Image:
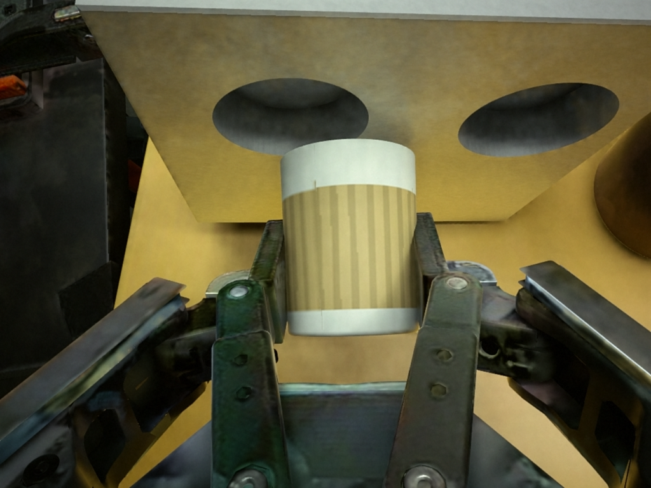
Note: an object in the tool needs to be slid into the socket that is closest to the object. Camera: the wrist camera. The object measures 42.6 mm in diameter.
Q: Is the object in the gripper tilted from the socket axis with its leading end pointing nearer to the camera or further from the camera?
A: Nearer

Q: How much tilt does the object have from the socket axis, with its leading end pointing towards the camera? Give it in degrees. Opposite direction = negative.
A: +7

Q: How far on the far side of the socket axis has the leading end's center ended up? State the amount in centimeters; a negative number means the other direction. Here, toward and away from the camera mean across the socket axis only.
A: +1.87

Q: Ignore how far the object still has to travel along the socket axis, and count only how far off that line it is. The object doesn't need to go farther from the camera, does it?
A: No, it doesn't.

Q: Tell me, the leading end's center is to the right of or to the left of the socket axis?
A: Right

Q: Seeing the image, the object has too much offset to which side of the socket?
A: The right

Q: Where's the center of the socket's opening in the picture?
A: [291, 122]

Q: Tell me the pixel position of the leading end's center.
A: [347, 162]

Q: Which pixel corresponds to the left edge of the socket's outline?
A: [214, 124]

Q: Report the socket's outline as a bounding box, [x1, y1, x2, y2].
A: [212, 78, 368, 155]

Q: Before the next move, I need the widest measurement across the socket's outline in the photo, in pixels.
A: 156 px

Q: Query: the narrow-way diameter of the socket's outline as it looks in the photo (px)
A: 78 px

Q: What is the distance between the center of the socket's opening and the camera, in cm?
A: 14.9 cm

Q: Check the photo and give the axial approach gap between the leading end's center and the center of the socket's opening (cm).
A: 0.43 cm

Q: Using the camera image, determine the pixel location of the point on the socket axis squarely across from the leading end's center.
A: [291, 136]

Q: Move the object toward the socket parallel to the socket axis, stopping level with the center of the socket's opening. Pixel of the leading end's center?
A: [346, 149]
